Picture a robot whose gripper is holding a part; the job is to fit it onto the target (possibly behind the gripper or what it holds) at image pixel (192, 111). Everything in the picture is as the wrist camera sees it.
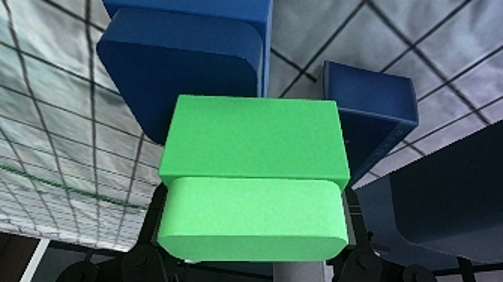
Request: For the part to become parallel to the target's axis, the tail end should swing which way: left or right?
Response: Left
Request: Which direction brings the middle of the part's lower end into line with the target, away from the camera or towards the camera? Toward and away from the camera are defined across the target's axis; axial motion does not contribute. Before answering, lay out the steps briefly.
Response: Leading end at (258, 149), target at (192, 111)
Gap along the axis ≈ 6.4 mm
Pushed straight on, it lands at (259, 139)
Its miss has a component of 9.9 px away from the camera
Scale that way ≈ 1.36 px/mm
Offset = 9.9 / 1.36 = 7.3 mm
=> Towards
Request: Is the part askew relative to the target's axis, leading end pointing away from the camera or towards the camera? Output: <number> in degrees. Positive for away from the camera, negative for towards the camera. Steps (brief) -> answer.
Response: If it were straight, the part would be seen about 54° from end-on
It's seen about 49° from end-on
Its tail end leans 54 - 49 = 5° towards the camera, so its leading end points away from the camera
=> +5
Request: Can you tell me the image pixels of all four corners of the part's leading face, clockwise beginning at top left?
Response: (177, 93), (336, 100), (309, 184), (207, 182)
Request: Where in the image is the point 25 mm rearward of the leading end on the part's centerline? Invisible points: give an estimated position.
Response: (257, 192)
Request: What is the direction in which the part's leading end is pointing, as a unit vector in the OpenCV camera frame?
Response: [-0.01, -0.87, 0.49]
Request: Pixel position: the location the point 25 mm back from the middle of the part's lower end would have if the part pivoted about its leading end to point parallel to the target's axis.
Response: (252, 193)
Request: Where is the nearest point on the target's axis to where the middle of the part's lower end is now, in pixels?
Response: (188, 121)
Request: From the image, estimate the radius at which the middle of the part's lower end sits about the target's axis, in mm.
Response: 34.7
